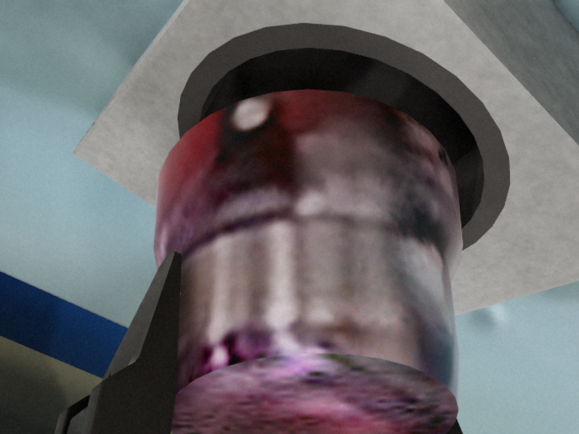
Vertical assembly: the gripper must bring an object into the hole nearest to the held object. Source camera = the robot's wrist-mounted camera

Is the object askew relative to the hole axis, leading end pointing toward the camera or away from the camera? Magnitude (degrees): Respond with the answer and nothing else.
Away, 7°
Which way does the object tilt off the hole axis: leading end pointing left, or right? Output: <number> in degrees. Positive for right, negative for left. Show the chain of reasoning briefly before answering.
Leading end at (307, 212)
50 mm back along its center line: (311, 377)
If it were straight, that would be at (250, 376)
The difference has a component of 57.8 px right
At about 4.39 px/mm, that's 57.8 / 4.39 = 13.2 mm
Its tail end leans asin(13.2 / 50) = 15° that way, so its leading end points left
=> -15
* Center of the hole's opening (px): (335, 172)
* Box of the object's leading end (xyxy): [155, 90, 456, 296]
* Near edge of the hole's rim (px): (375, 59)
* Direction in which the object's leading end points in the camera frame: [-0.02, -0.77, 0.64]
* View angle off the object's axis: 48°
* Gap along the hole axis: 17.1 mm
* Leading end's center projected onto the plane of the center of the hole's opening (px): (322, 169)
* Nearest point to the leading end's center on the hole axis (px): (320, 216)
